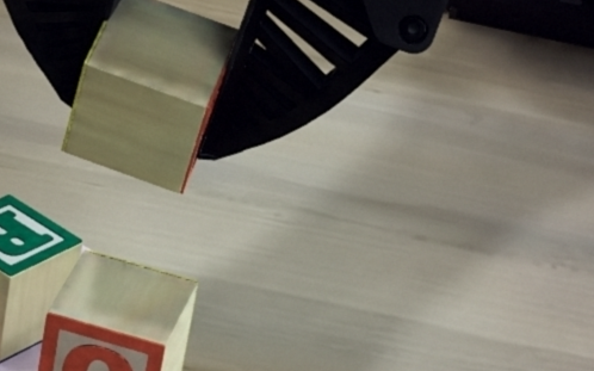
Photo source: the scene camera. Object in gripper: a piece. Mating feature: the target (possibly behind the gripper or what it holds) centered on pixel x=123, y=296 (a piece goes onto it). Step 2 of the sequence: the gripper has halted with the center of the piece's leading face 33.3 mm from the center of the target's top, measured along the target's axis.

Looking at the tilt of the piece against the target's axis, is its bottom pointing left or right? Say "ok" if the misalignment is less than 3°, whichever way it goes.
Left
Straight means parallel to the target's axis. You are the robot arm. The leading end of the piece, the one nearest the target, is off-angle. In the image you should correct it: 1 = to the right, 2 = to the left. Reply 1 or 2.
1
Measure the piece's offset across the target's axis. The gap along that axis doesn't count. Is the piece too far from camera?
Yes
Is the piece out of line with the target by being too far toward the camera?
No
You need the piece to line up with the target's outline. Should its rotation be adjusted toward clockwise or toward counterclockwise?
It should be adjusted toward clockwise.
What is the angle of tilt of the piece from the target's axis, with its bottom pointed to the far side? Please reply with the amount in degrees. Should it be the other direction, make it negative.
+13
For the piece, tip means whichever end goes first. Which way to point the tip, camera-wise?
Toward the camera.
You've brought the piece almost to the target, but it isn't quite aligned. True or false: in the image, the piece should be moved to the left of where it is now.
False
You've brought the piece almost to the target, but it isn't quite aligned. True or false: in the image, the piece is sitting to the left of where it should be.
True
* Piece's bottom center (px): (138, 134)
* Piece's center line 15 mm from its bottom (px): (151, 89)
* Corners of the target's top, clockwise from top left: (84, 248), (199, 280), (165, 347), (45, 312)
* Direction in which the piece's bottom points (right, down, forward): [-0.24, 0.67, 0.70]
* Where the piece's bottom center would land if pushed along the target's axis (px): (119, 250)
